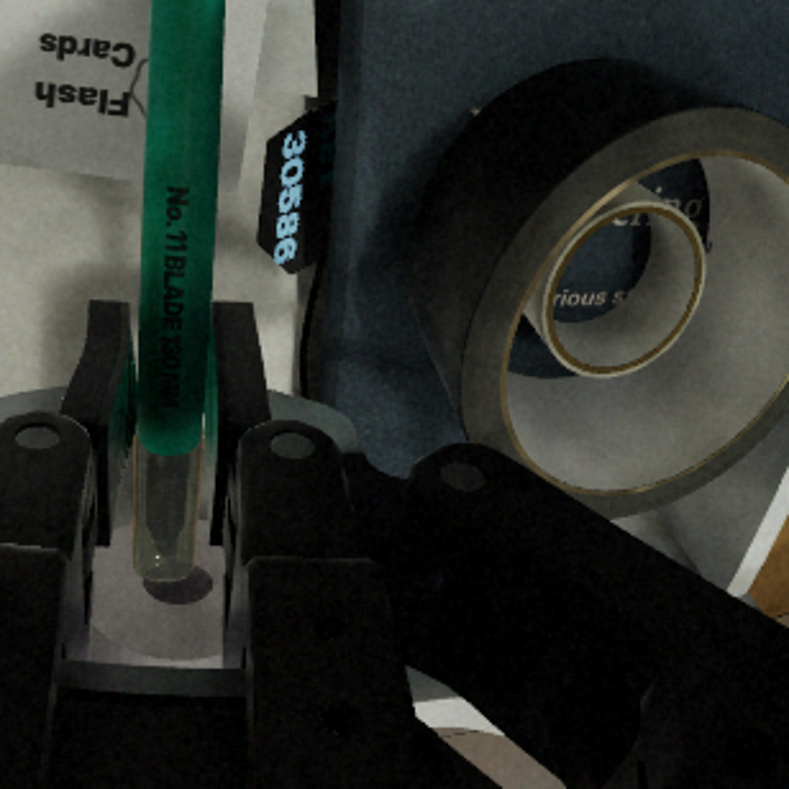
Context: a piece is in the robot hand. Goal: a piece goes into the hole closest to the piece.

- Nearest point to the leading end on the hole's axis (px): [178, 571]
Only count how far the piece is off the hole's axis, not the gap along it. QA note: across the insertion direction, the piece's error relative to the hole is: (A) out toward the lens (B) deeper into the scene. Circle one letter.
A
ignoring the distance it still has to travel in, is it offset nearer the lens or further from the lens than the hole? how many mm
nearer the lens, 2 mm
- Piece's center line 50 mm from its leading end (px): [170, 412]
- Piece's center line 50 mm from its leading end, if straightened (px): [173, 390]
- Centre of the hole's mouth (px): [177, 582]
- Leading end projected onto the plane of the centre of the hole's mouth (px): [161, 586]
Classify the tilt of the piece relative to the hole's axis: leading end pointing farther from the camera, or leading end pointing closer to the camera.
Farther
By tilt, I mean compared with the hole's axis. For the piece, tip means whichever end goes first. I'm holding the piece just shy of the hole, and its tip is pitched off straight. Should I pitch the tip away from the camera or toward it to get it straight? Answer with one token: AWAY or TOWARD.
TOWARD
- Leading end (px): [162, 575]
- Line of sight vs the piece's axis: 36 degrees
